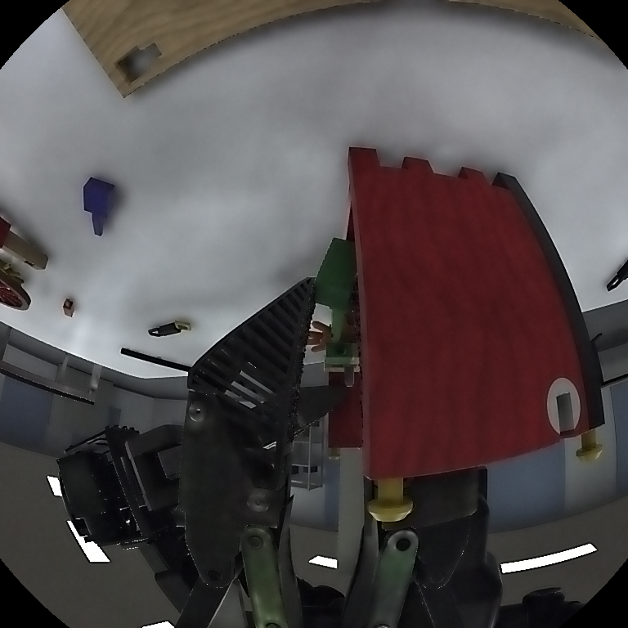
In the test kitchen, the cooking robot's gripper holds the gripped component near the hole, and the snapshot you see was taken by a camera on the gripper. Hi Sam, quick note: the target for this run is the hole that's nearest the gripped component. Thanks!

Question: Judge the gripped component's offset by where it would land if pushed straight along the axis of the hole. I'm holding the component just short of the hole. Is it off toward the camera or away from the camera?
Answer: It's off away from the camera.

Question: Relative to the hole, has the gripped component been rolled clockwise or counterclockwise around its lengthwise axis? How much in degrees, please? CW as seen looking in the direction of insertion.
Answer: Can't tell exactly from this view: somewhere between 28 deg clockwise and 1 deg counterclockwise. A closer look or another angle would help.

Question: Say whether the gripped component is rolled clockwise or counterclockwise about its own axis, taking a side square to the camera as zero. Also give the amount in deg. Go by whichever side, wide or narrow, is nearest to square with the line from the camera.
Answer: Can't tell exactly from this view: probably between 22 deg clockwise and 6 deg counterclockwise. A closer look or another angle would help.

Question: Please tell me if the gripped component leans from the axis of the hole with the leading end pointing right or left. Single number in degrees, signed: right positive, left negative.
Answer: 1

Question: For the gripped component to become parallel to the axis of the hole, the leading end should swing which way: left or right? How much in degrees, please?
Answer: 1 deg left

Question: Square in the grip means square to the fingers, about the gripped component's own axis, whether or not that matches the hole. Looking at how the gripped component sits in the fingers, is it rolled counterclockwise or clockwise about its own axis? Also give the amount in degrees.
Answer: Hard to tell from this view: probably between 40 deg clockwise and 11 deg clockwise. I'd look again from closer, or from another side.

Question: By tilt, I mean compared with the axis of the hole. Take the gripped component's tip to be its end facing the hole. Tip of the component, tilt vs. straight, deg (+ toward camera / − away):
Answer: 5°

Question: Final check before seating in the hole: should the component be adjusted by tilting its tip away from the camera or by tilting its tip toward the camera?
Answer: It should be adjusted by tilting its tip 5° away from the camera.

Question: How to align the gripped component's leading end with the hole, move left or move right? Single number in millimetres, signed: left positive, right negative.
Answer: -4.5

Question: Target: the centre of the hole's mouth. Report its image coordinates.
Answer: (341, 350)

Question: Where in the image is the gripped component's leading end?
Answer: (335, 339)

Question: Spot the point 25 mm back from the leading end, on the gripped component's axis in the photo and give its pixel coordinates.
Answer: (338, 317)

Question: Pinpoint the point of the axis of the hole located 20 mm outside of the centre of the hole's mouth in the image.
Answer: (344, 337)

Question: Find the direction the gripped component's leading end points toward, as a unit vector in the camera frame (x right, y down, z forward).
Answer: [0.01, 0.52, 0.85]

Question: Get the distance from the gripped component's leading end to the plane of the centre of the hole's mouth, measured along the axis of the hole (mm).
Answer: 2.1

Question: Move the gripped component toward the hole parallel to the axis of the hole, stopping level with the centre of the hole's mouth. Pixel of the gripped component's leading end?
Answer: (335, 341)
